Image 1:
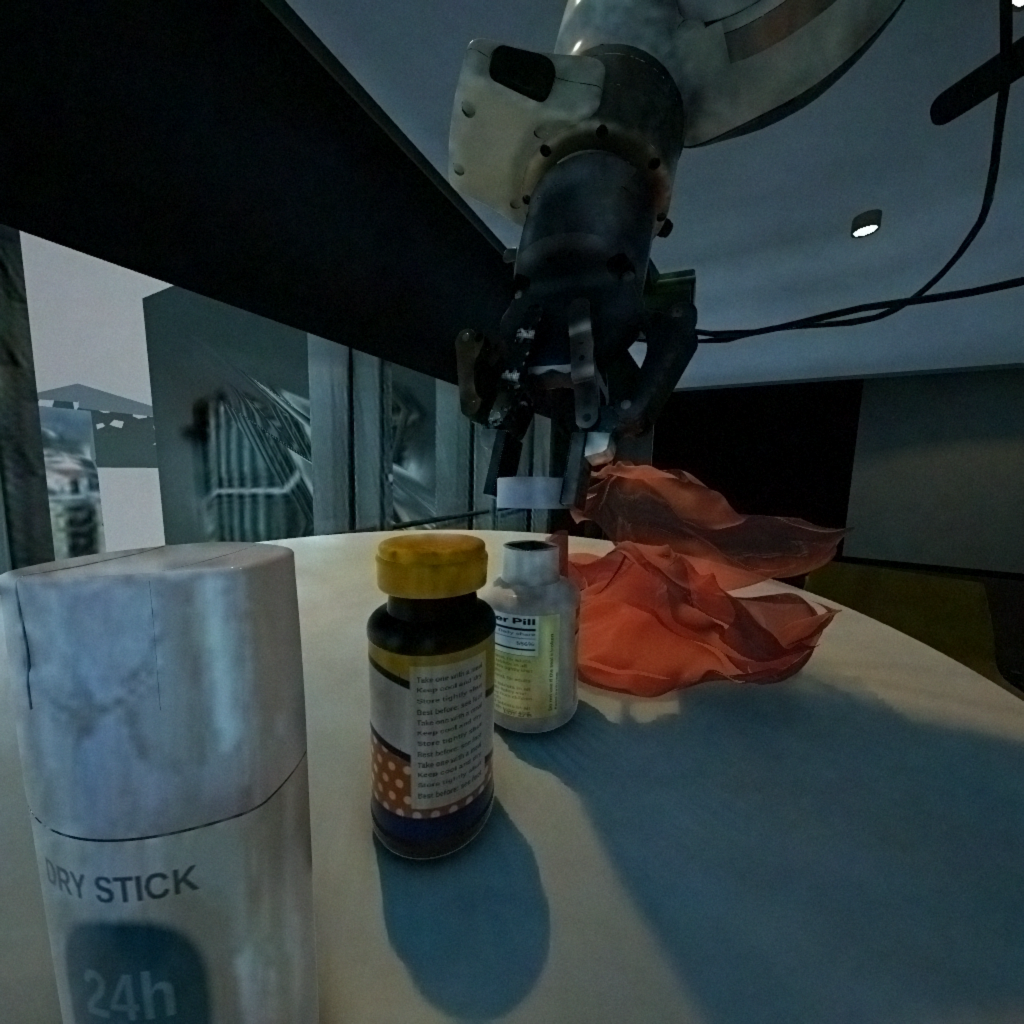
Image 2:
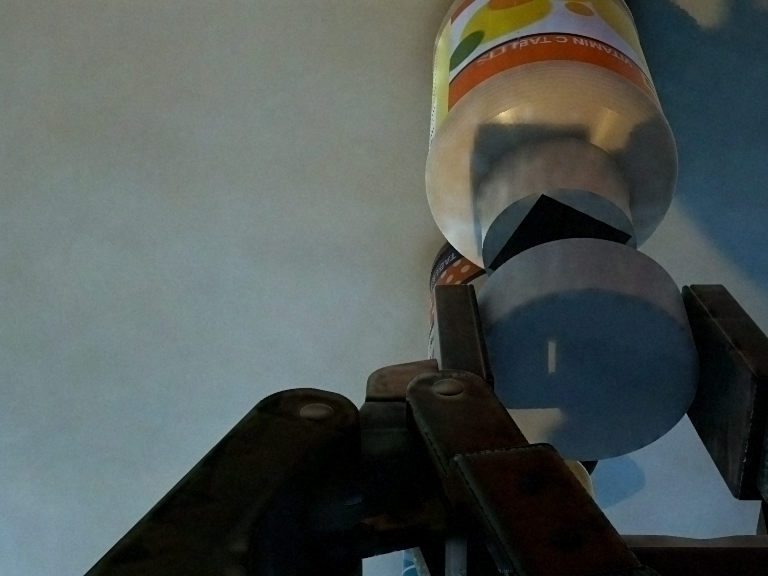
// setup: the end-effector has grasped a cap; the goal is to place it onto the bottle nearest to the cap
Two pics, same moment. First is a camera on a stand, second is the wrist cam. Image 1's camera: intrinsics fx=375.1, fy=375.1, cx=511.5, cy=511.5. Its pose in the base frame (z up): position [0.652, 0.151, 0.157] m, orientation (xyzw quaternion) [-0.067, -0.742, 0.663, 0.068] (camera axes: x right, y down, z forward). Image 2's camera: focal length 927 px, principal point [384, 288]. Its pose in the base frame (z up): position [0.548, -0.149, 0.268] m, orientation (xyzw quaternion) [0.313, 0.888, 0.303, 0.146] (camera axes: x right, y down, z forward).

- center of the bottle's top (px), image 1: [530, 545]
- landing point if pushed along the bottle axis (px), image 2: [566, 258]
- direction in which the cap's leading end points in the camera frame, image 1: [-0.01, 1.00, 0.04]
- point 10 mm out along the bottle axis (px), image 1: [531, 527]
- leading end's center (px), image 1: [533, 507]
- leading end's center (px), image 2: [576, 327]
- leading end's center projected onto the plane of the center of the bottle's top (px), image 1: [532, 546]
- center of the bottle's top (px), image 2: [558, 252]
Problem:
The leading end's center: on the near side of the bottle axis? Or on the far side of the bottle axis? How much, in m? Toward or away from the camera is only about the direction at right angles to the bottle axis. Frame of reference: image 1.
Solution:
near side, 0.0021 m
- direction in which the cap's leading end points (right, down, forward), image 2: [0.10, -0.58, 0.81]
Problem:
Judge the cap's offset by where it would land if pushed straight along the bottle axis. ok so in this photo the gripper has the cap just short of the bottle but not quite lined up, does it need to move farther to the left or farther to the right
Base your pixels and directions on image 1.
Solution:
farther to the left
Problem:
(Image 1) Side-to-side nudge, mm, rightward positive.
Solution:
-1.0 mm
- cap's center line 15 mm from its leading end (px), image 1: [533, 479]
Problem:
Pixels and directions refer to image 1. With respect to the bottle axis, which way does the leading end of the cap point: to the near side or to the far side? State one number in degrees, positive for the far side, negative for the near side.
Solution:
-4
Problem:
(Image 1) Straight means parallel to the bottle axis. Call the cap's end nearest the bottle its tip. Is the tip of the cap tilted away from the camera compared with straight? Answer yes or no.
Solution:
no
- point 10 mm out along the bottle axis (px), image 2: [562, 283]
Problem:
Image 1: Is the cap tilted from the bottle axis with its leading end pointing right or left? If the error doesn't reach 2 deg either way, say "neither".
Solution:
neither
